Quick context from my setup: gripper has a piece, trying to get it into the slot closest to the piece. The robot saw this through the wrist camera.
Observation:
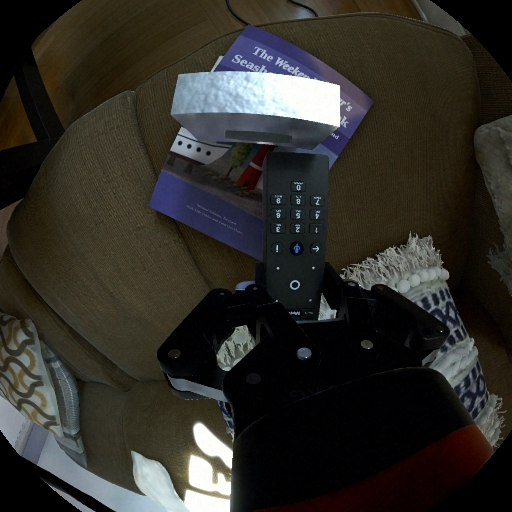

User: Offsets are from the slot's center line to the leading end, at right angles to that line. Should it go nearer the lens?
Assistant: Yes
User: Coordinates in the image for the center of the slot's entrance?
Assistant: (258, 136)
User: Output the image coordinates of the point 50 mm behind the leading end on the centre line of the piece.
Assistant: (295, 222)
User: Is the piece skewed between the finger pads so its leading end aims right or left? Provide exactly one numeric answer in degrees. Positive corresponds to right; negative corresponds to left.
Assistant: 0.3
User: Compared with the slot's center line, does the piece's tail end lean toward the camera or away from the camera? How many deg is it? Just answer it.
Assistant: toward, 0.3°
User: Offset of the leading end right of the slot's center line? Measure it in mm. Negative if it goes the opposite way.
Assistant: 27.5
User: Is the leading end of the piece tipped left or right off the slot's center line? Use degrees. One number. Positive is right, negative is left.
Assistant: -5.1
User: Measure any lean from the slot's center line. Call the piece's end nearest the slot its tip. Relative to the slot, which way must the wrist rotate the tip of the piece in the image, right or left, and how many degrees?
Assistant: Right, 5.1 degrees
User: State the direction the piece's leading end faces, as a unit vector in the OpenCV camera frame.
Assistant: [0.00, -0.97, -0.24]
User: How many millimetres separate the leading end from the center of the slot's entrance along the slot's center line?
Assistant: 8.9 mm
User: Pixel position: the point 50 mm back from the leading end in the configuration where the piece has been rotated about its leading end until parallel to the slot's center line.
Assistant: (289, 222)
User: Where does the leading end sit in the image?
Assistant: (295, 154)
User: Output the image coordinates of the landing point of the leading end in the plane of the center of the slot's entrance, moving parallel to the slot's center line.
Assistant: (296, 143)
